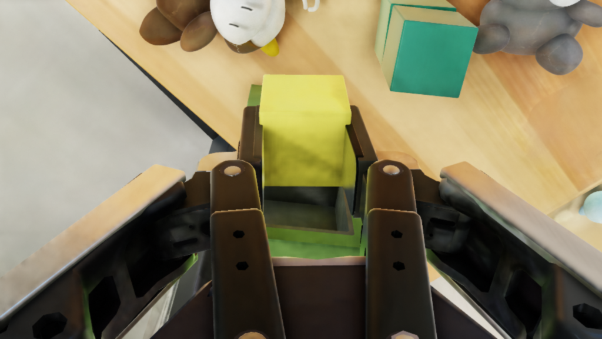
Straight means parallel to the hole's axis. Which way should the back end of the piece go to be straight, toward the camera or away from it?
Away from the camera, by 4.0°.
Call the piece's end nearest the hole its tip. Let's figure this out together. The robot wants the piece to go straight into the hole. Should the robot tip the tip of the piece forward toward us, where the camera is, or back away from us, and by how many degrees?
Forward toward us, 4.0 degrees.
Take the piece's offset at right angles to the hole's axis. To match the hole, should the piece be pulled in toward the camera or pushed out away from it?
Pulled in
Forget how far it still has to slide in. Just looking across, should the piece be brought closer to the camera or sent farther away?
closer
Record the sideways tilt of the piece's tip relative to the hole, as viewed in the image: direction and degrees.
Right, 6.3°
